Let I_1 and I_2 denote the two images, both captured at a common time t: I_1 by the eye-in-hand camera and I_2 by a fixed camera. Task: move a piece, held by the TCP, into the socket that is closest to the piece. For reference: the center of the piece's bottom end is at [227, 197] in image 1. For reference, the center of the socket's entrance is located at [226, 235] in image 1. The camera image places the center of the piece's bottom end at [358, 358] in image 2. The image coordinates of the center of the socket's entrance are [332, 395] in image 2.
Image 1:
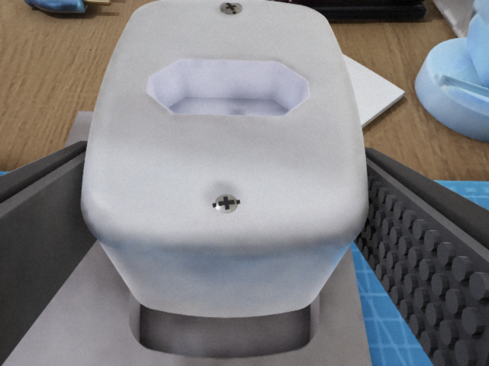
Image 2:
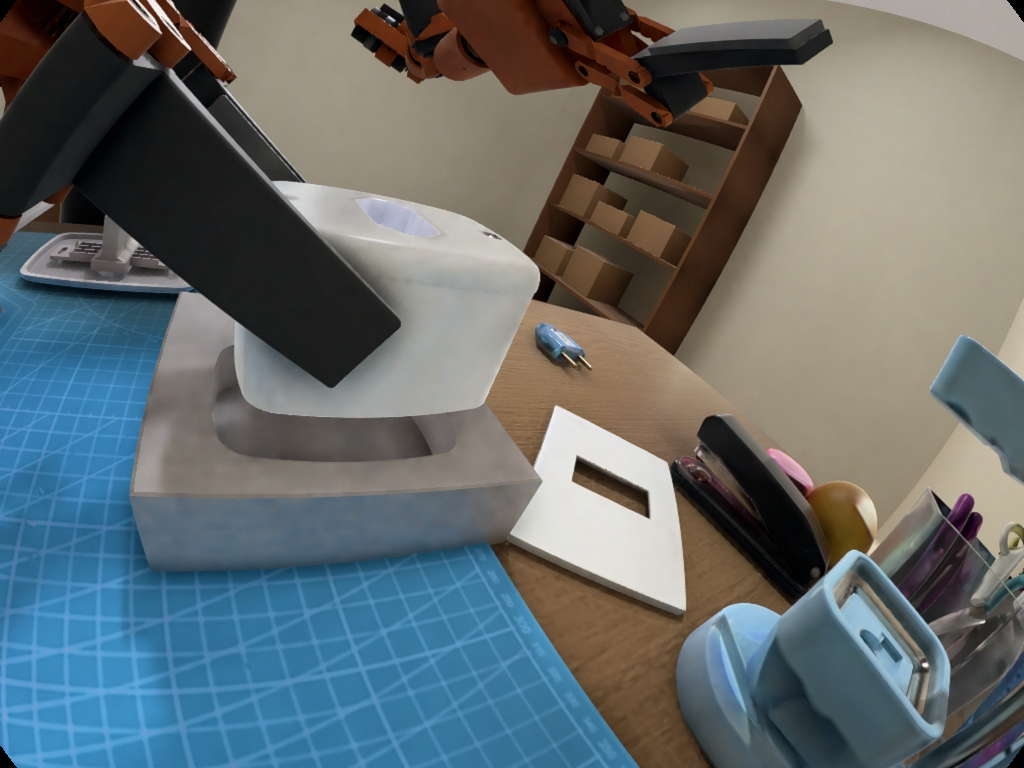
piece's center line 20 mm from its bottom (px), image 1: [228, 159]
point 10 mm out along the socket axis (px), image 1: [226, 219]
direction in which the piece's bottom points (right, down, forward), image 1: [-0.04, 0.58, 0.82]
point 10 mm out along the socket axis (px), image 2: [338, 370]
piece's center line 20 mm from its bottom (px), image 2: [371, 302]
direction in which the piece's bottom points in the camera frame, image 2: [-0.36, 0.81, 0.46]
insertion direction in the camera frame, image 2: [-0.40, 0.82, 0.42]
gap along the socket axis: 15 mm
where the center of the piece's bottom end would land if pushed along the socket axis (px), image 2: [348, 396]
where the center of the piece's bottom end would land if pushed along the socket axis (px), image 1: [227, 222]

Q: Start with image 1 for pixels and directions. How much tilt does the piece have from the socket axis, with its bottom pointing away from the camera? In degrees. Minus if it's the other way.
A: +4

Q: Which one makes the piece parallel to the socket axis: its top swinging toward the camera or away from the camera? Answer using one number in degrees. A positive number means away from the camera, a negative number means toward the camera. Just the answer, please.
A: +4

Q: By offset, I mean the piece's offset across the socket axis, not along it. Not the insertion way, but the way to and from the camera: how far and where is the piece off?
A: 5 mm too far from the camera

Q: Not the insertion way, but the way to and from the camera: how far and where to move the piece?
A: 5 mm closer to the camera

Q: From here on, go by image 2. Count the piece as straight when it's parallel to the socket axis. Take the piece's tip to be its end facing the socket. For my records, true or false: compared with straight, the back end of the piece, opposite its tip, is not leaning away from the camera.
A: True

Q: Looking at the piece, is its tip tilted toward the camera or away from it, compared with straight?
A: away

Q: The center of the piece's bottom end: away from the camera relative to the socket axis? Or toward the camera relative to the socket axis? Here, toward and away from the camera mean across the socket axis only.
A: away

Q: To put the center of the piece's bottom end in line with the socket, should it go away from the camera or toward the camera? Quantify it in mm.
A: 2 mm toward

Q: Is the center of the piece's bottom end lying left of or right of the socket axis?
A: right
